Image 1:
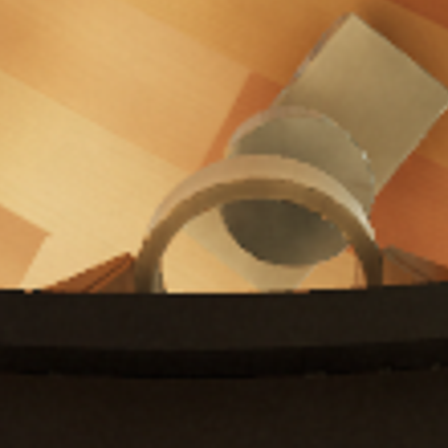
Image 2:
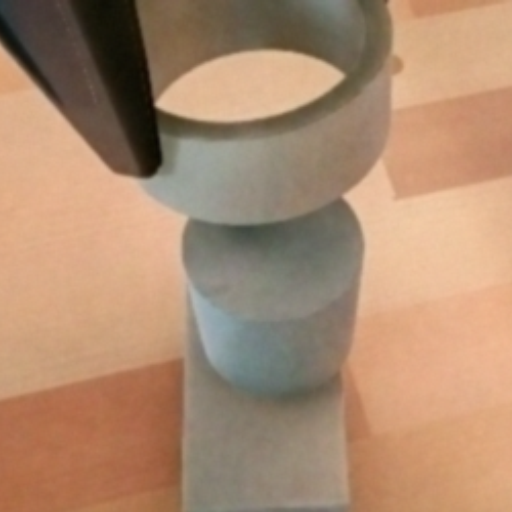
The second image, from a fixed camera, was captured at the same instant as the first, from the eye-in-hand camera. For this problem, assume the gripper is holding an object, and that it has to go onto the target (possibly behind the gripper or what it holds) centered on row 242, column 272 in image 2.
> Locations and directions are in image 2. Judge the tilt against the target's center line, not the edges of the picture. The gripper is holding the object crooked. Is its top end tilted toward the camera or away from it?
away
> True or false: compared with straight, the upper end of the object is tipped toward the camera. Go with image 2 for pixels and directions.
False
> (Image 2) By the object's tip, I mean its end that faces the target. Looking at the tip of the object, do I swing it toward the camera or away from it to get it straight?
Away
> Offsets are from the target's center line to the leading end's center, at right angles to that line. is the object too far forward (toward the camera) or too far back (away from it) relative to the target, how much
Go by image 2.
too far back, 13.0 mm
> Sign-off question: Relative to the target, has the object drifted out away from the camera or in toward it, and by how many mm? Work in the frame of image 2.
Out away from the camera, 13.0 mm
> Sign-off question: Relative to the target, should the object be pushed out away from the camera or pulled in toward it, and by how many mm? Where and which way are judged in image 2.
In toward the camera, 13.0 mm
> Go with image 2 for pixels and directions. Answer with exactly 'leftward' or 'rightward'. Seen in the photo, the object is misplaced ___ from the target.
leftward
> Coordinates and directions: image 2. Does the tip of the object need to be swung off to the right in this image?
No.
